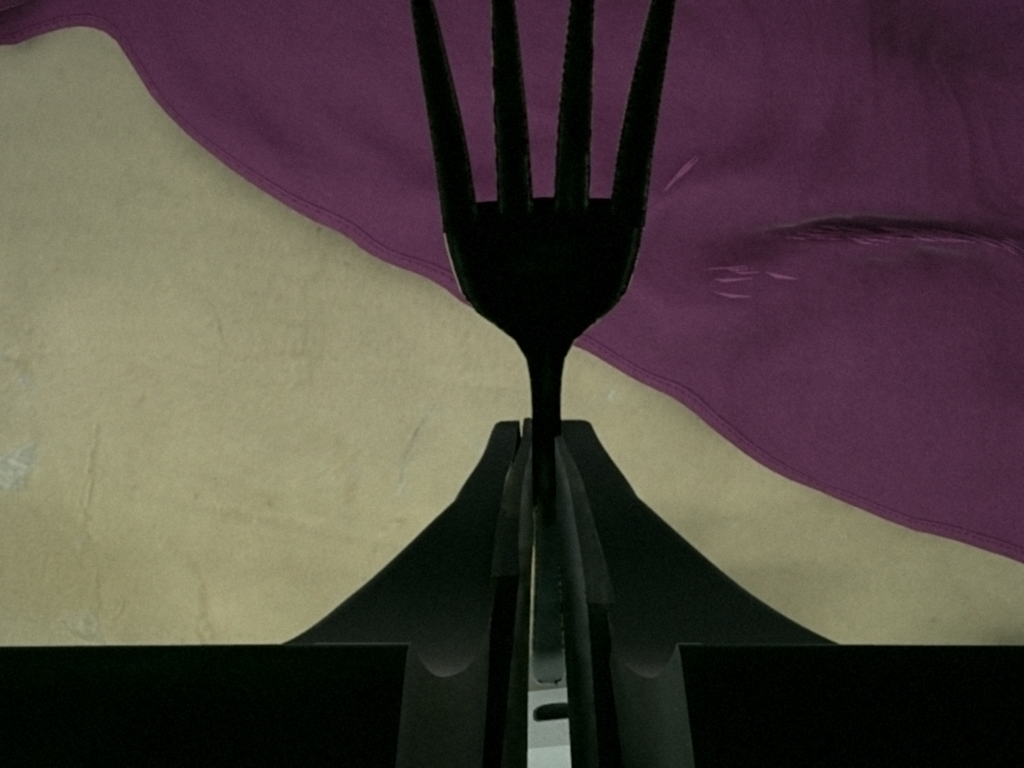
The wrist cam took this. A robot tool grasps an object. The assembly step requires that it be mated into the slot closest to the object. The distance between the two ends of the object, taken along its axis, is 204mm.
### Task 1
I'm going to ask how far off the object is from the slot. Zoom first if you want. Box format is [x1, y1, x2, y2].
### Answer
[450, 590, 610, 750]
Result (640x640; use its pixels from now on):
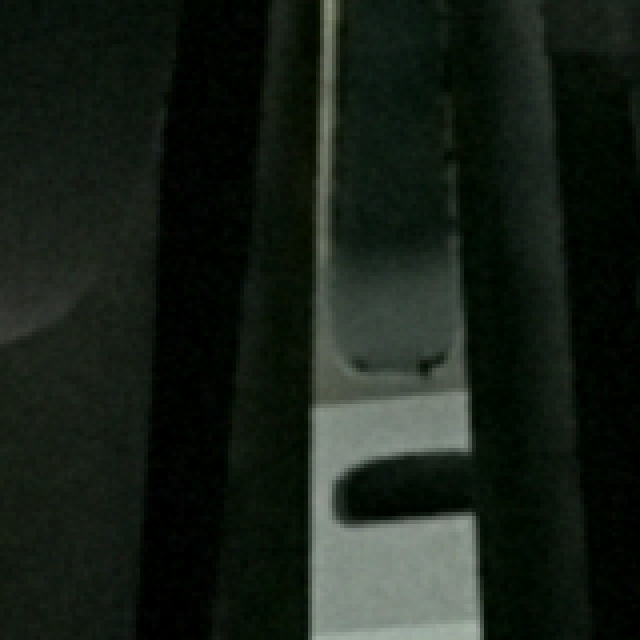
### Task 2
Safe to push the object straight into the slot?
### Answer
Not yet. Tilt the object's tail end 17° to the left, pivoting on its leading end. Shift the object 3.0 mm to the left and 3.2 mm toward the bottom of the picture. Then guide it straight in.
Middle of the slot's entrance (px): [414, 486]
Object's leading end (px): [394, 371]
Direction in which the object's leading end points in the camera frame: [0.03, 0.56, 0.83]
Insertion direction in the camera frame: [0.33, 0.55, 0.77]
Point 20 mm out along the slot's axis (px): [322, 398]
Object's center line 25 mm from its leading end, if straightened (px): [270, 245]
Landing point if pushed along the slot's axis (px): [455, 433]
